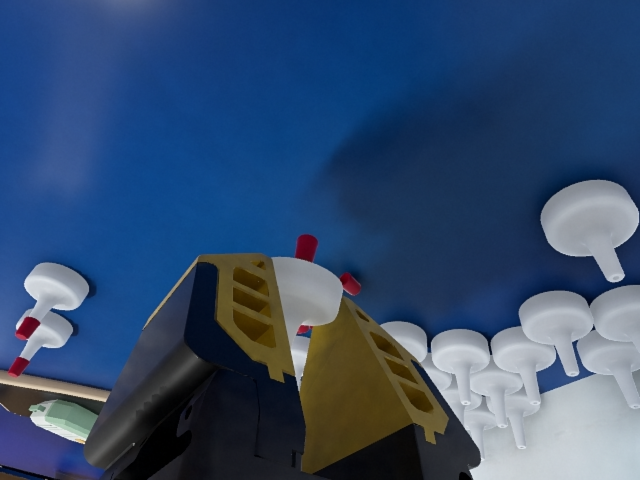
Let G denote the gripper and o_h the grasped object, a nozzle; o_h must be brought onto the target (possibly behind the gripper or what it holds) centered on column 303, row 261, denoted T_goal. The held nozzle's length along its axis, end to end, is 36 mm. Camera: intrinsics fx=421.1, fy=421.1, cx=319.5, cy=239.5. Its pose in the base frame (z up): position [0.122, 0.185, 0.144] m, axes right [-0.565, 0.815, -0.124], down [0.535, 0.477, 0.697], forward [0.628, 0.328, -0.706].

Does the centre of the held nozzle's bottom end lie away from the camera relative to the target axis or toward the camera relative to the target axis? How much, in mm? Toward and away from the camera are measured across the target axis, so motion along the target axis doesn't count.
2.0 mm away

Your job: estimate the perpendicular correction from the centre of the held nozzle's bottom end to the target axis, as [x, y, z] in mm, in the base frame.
[-1.8, -0.9, 0.0]

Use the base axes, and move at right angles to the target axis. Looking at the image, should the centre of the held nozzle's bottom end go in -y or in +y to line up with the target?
-y

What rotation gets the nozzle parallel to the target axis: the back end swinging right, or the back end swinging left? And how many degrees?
4° right

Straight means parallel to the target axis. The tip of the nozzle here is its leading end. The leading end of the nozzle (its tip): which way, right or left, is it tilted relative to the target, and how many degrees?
Right, 4°

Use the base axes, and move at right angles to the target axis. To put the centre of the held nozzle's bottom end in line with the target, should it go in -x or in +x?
-x

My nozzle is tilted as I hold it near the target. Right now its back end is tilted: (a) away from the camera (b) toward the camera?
a

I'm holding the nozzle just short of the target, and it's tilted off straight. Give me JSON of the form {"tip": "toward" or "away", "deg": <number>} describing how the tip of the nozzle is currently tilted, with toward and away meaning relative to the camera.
{"tip": "toward", "deg": 15}

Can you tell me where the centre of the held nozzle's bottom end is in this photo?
[299, 279]

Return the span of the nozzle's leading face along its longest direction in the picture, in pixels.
89

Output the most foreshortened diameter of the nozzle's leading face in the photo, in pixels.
37

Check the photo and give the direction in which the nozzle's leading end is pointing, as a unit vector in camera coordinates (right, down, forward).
[0.23, -0.83, 0.50]

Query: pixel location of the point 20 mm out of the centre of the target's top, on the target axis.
[294, 305]

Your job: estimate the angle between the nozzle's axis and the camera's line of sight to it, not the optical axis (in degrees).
66

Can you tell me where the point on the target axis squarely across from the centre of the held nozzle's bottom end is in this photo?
[300, 276]

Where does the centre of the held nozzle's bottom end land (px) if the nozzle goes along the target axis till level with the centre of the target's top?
[302, 265]
